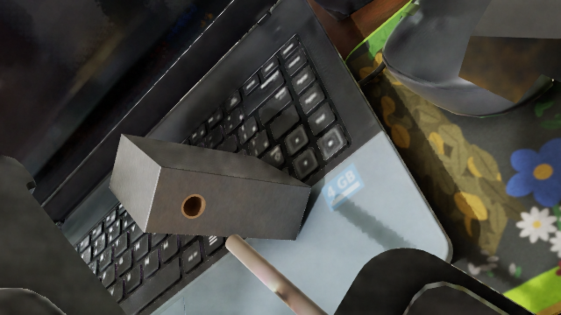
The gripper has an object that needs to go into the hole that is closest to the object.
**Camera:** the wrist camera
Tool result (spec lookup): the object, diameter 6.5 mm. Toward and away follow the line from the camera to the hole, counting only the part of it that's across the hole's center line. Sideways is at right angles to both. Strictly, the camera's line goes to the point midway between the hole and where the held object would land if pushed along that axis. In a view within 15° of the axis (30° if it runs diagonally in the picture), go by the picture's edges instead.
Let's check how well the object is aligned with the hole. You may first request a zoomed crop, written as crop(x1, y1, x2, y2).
crop(120, 165, 270, 315)
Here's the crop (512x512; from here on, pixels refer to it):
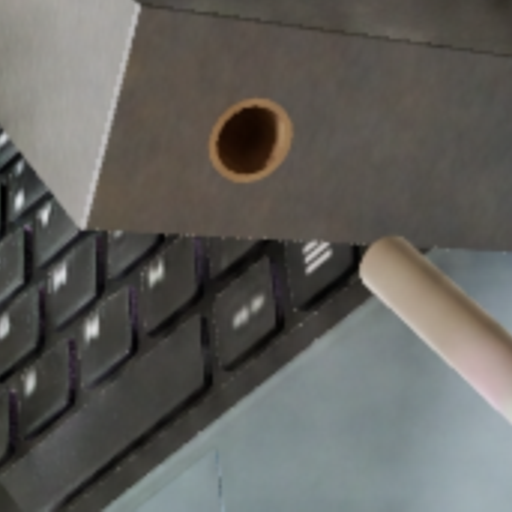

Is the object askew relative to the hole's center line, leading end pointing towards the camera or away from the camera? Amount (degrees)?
Towards, 7 degrees

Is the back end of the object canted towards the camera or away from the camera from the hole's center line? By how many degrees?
Away, 7 degrees

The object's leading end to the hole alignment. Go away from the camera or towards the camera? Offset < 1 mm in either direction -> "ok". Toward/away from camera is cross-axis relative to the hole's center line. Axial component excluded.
Towards

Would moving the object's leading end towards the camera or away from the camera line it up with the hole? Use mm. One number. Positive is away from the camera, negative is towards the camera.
-8.7

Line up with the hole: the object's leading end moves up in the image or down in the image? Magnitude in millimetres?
0.0 mm

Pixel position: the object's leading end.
(380, 257)

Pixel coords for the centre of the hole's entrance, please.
(251, 140)

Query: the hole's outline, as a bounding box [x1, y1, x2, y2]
[216, 105, 285, 175]

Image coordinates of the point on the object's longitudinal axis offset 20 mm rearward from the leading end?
(482, 350)

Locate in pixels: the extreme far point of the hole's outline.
(274, 161)

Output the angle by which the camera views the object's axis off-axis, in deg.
45 degrees

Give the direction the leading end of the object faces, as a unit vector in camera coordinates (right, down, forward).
[-0.59, -0.35, 0.72]

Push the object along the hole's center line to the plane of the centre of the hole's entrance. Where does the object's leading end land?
(296, 181)
